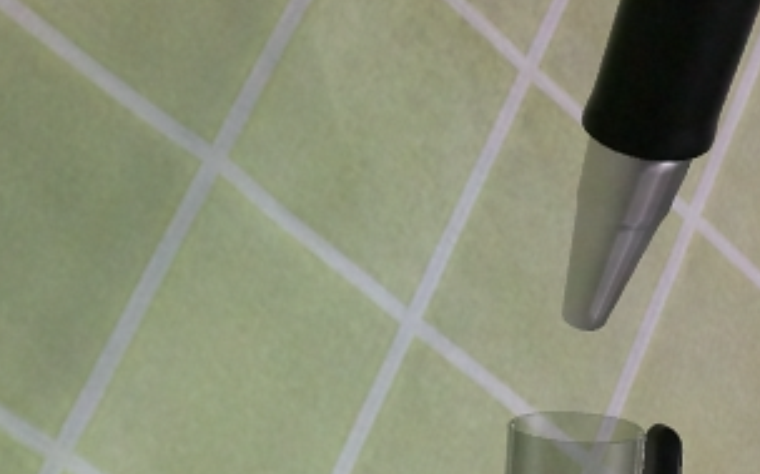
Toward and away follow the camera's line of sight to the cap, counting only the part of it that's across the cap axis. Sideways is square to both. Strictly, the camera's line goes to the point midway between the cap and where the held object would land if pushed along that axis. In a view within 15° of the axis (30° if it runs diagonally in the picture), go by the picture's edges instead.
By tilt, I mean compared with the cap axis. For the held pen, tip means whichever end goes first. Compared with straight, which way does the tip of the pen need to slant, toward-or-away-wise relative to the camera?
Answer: Toward the camera
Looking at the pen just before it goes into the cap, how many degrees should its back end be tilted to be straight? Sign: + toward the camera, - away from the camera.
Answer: -22°
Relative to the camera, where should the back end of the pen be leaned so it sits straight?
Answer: Away from the camera
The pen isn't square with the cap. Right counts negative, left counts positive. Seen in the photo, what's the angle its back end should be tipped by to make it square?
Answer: 11°
